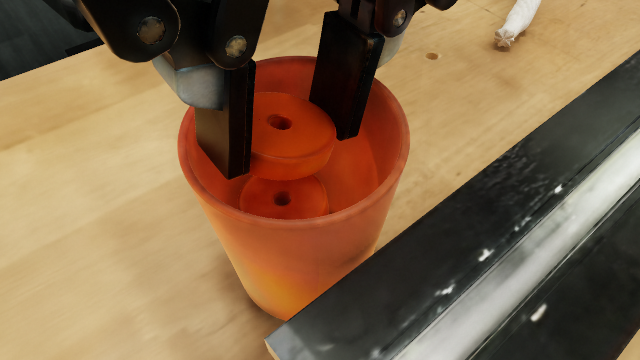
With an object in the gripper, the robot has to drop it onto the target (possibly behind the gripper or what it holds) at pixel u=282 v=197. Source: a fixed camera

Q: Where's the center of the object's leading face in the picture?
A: (275, 144)
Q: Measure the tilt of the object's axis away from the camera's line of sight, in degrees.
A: 52 deg
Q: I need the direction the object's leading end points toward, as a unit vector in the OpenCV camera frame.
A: [-0.17, 0.73, 0.66]
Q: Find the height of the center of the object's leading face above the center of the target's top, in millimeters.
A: 37.0 mm
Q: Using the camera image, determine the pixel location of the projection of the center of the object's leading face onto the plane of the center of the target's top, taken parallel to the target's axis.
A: (281, 208)
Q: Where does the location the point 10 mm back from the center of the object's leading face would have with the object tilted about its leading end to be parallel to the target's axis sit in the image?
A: (273, 123)
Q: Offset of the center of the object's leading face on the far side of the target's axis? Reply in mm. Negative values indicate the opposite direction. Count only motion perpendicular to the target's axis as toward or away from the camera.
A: -5.2
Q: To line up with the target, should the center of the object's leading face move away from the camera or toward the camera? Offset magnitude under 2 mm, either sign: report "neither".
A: Away
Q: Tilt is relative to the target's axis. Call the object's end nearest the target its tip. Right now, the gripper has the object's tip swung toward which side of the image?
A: Left
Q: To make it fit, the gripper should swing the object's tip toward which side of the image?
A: Right
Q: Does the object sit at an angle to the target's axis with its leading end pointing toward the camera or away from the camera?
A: Toward
